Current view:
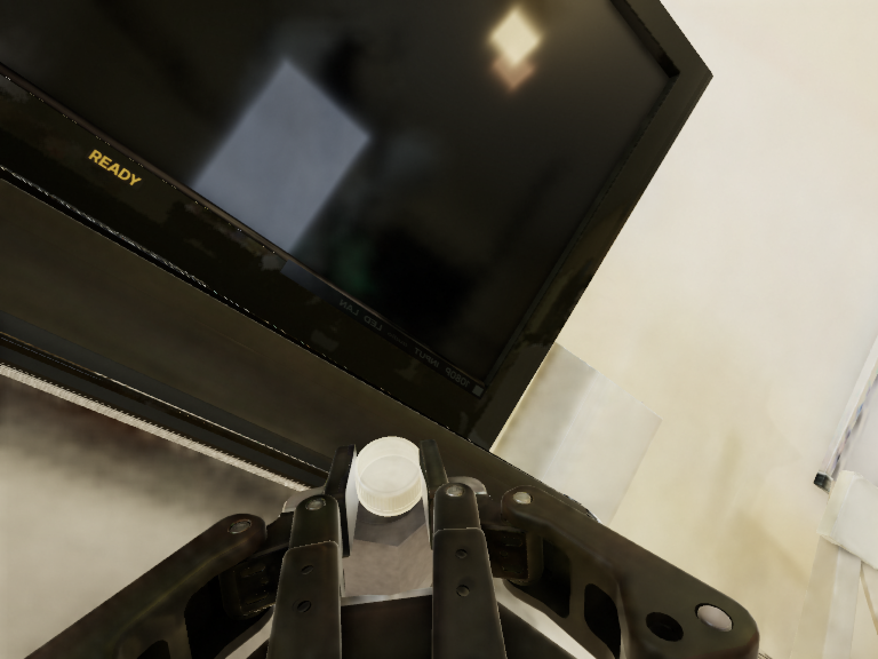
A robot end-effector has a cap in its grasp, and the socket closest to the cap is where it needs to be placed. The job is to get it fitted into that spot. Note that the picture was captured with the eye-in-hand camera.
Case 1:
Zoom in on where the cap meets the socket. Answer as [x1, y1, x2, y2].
[290, 430, 460, 600]
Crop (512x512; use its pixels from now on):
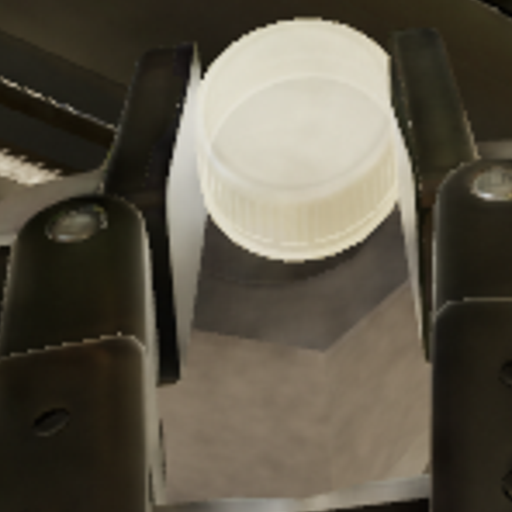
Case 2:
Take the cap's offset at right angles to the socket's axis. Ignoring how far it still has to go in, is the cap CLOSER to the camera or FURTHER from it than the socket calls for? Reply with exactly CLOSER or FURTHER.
CLOSER
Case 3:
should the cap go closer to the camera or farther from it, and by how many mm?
farther from the camera, 2.5 mm
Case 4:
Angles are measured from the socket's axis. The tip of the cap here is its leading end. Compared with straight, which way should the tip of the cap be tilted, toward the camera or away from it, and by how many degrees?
Toward the camera, 18°
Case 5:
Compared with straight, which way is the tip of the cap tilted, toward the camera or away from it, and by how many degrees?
Away from the camera, 18°
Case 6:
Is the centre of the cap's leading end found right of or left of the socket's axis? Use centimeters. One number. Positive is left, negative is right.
-0.33
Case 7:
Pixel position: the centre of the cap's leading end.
(304, 160)
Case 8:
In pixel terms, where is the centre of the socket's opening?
(280, 199)
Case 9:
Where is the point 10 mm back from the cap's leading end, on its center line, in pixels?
(300, 116)
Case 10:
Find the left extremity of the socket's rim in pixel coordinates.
(171, 212)
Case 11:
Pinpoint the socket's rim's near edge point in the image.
(284, 283)
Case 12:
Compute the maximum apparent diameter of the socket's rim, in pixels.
218
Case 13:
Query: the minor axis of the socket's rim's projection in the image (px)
153
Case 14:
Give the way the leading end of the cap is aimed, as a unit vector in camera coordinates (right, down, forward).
[-0.02, 0.79, 0.61]
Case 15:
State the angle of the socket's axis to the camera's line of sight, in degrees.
48
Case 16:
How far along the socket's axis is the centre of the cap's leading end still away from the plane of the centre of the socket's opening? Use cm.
0.81 cm
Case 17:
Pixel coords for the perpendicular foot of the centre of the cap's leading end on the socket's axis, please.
(277, 150)
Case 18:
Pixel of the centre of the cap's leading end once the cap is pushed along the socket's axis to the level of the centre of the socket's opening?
(306, 210)
